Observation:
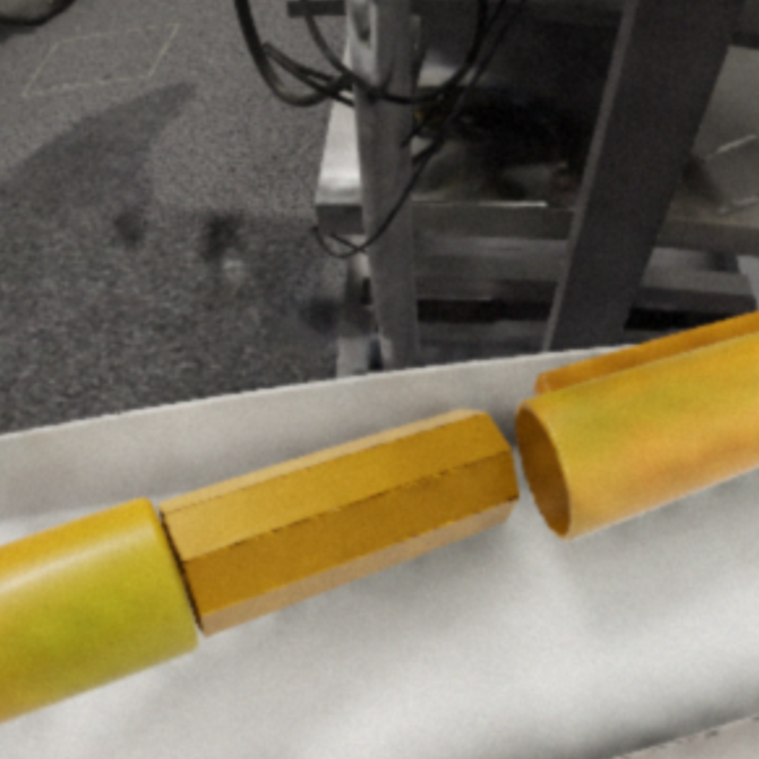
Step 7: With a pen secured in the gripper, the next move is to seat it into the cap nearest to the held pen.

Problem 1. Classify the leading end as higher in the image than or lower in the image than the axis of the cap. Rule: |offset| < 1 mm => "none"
Higher
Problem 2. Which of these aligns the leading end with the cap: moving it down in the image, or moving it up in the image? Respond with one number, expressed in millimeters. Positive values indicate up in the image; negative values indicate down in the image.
-2.9
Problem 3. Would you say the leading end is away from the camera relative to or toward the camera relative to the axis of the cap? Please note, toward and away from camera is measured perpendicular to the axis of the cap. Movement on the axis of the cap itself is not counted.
Away
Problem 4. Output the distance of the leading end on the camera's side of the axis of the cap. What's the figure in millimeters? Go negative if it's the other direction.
-4.1
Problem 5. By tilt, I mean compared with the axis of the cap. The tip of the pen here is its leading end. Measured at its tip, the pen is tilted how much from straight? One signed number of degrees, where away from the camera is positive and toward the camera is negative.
+17.6°
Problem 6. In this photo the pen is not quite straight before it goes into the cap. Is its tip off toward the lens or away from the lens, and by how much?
Away from the lens, 17.6°
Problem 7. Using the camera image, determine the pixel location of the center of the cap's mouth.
(542, 472)
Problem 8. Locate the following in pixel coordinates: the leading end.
(483, 464)
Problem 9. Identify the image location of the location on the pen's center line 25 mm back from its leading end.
(277, 536)
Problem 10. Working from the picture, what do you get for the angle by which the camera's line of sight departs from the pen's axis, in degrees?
61.2 degrees
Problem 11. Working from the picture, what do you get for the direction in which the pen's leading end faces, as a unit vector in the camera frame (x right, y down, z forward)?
[0.82, -0.30, 0.49]
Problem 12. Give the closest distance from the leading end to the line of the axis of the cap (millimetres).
5.0 mm
